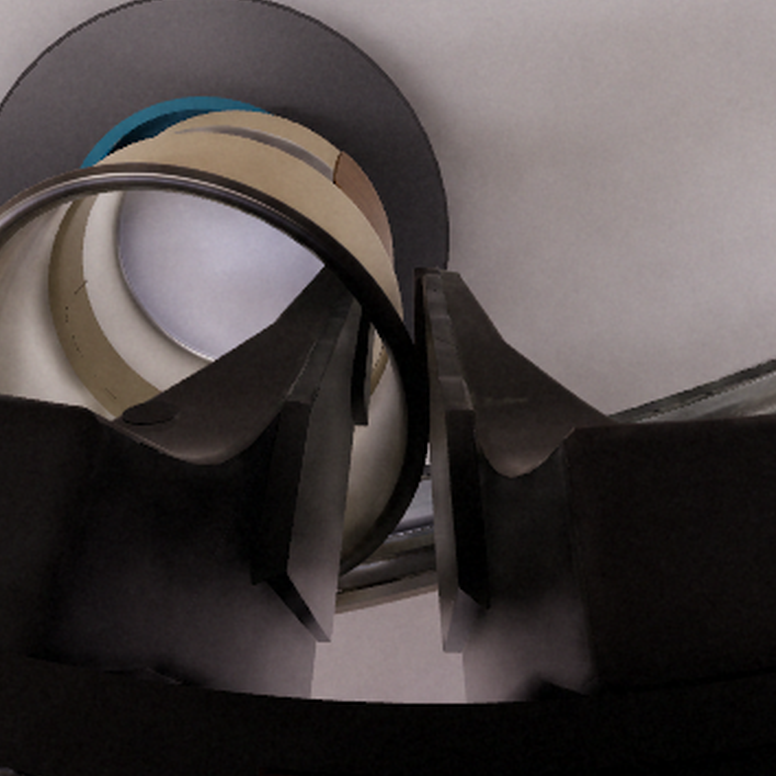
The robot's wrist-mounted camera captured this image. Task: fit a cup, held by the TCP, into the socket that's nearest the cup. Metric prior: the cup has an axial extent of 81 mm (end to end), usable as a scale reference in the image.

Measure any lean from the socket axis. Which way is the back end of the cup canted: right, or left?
It's canted left.
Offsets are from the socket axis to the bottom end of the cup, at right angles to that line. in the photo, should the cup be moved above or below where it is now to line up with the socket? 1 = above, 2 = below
2
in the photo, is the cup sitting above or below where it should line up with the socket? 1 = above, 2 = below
1
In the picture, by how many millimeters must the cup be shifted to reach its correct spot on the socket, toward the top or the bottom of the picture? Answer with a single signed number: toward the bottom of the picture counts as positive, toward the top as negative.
+2 mm
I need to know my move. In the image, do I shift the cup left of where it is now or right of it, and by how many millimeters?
Left of it, 10 mm
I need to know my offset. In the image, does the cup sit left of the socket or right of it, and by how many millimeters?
Right of it, 10 mm
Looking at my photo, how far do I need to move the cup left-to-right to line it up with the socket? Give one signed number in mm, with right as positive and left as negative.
-10 mm
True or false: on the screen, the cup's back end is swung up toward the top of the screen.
False
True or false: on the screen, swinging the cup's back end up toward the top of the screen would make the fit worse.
False
